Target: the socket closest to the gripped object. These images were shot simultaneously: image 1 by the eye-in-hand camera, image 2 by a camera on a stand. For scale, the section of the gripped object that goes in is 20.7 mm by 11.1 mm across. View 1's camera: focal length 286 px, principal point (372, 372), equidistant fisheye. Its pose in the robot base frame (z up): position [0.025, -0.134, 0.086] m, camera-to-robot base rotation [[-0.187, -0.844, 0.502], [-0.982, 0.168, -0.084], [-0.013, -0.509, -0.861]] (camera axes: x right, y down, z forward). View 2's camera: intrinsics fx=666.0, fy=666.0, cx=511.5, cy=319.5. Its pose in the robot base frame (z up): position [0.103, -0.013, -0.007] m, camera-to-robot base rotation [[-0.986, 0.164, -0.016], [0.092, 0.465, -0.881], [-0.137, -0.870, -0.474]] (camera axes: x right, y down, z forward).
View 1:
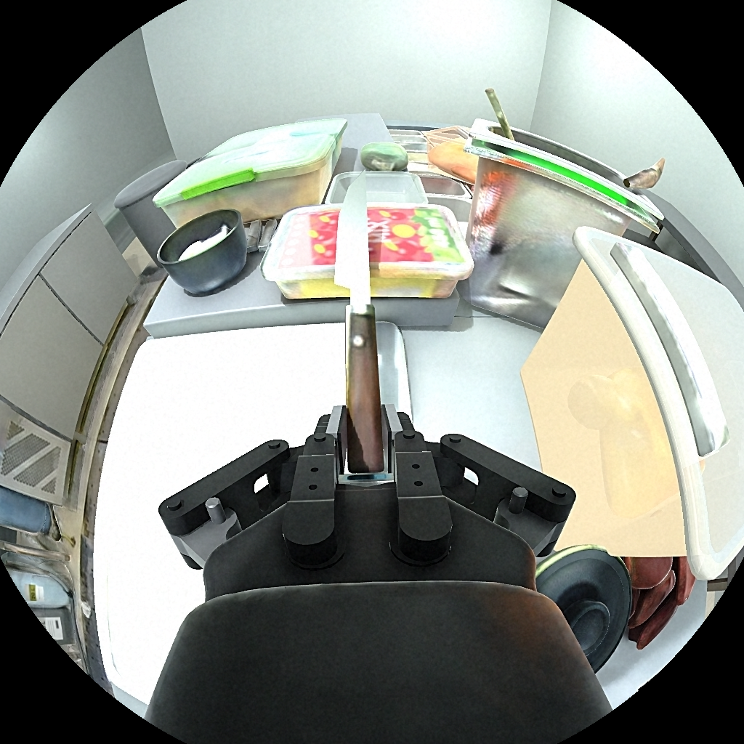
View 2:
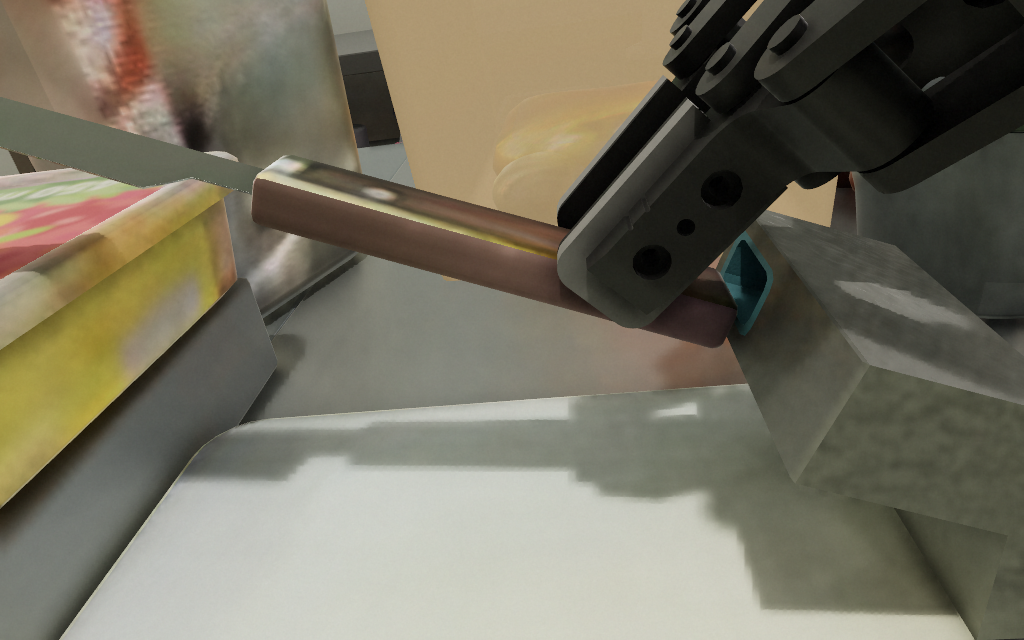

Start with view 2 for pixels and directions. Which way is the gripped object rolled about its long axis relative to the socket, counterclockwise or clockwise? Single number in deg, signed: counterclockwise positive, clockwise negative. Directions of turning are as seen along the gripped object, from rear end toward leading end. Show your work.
Across its leading end, its midline runs from (712, 329) to (732, 288)
Matched to the socket, that would run from (712, 329) to (732, 288)
So it's rolled about 0°
Final answer: 0

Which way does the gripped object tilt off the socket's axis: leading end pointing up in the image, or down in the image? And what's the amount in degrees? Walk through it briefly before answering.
Leading end at (722, 309)
50 mm back along its center line: (495, 247)
If it were straight, that would be at (494, 249)
The difference has a component of 1.7 px up in the image
At about 4.86 px/mm, that's 1.7 / 4.86 = 0.3 mm
Its rear end leans asin(0.3 / 50) = 0° that way
Final answer: 0°

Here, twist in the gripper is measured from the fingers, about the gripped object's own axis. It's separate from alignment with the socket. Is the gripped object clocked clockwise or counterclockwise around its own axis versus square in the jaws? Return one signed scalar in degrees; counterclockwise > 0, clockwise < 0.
-1

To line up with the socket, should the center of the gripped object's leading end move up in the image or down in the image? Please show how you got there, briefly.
Leading end at (722, 309), socket at (742, 280)
Gap along the axis ≈ 1.4 mm
Pushed straight in, it lands at (728, 311)
Its miss has a component of 33.2 px down in the image
Scale that way ≈ 4.8 px/mm
Offset = 33.2 / 4.8 = 6.9 mm
Final answer: up

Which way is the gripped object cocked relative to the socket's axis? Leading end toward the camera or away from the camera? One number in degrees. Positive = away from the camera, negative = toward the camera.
0

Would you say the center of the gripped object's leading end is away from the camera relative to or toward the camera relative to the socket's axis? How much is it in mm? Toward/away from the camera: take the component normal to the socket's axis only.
away, 2.5 mm

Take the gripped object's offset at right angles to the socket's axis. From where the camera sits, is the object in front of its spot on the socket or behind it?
behind

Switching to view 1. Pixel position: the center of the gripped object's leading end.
(366, 471)

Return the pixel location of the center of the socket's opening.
(366, 477)

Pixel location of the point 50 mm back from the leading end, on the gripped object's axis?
(362, 385)

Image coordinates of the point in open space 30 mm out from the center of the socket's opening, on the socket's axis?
(364, 423)

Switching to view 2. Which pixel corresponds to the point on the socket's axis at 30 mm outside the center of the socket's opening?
(604, 243)

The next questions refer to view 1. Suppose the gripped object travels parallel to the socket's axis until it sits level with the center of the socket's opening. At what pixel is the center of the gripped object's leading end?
(366, 474)
